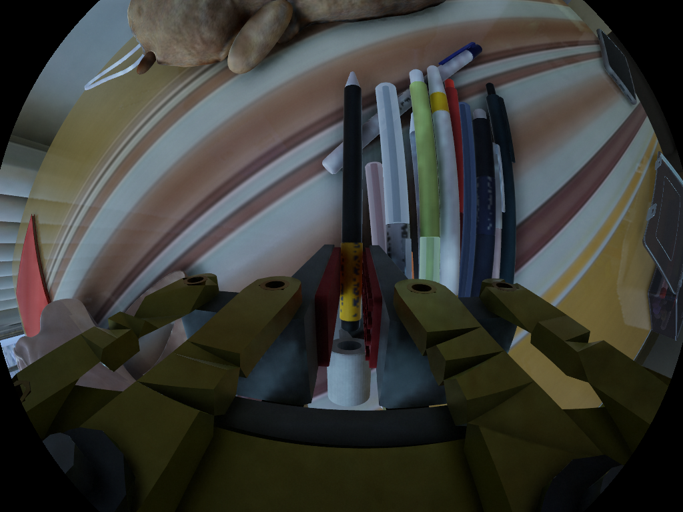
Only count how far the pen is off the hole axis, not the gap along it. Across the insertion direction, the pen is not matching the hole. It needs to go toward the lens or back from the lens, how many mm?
Toward the lens, 8.9 mm.
